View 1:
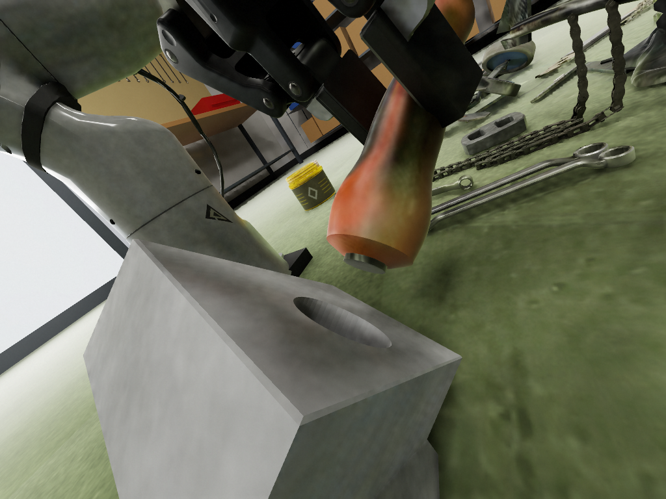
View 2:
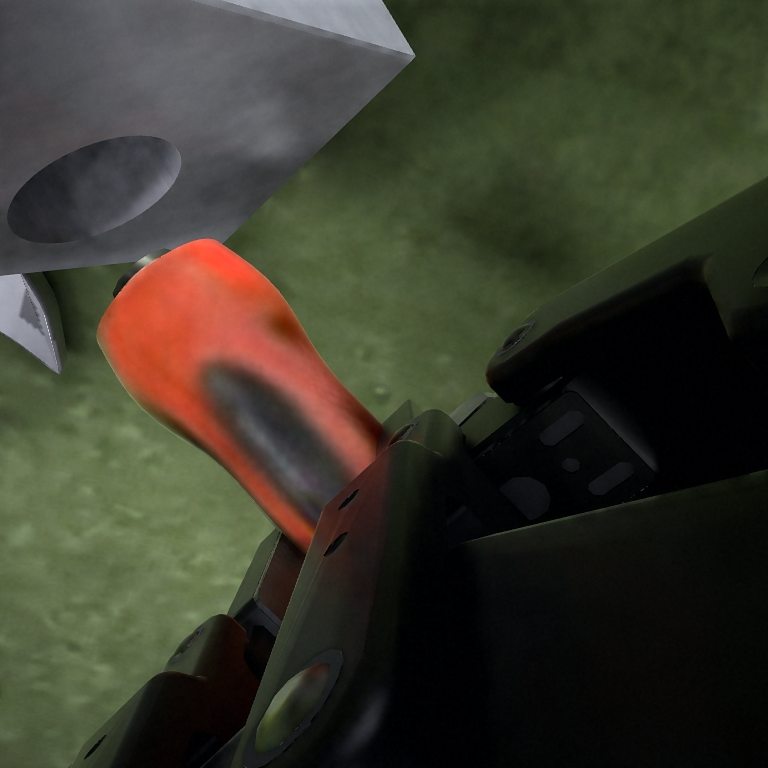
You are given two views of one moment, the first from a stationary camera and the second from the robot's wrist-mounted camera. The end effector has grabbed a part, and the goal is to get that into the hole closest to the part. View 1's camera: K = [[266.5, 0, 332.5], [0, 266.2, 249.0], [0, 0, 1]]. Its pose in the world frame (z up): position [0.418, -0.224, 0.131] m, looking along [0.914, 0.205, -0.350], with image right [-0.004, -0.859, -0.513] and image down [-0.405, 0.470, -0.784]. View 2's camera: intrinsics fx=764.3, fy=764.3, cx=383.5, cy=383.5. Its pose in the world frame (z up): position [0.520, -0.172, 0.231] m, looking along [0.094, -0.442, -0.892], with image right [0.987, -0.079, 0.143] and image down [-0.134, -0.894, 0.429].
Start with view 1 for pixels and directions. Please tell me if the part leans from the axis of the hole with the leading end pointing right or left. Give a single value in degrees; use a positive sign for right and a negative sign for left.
6.1
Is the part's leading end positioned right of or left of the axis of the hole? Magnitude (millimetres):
0.3 mm left
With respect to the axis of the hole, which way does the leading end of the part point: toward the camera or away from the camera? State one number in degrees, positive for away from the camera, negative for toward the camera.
-11.8
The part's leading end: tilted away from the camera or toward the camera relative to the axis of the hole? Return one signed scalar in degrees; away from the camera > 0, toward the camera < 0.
-11.8
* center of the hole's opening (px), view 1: (342, 319)
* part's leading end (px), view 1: (363, 266)
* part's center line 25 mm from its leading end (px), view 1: (385, 197)
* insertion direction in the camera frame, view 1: [-0.40, 0.92, 0.00]
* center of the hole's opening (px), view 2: (98, 192)
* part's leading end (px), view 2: (144, 276)
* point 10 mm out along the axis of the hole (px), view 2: (123, 238)
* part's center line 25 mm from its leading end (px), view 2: (235, 375)
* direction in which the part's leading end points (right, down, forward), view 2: [-0.68, -0.72, 0.09]
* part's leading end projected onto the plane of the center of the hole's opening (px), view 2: (98, 192)
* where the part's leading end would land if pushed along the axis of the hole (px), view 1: (341, 319)
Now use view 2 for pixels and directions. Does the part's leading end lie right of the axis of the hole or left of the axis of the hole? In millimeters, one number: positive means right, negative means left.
0.0
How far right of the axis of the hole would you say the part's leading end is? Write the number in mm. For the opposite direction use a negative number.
0.0
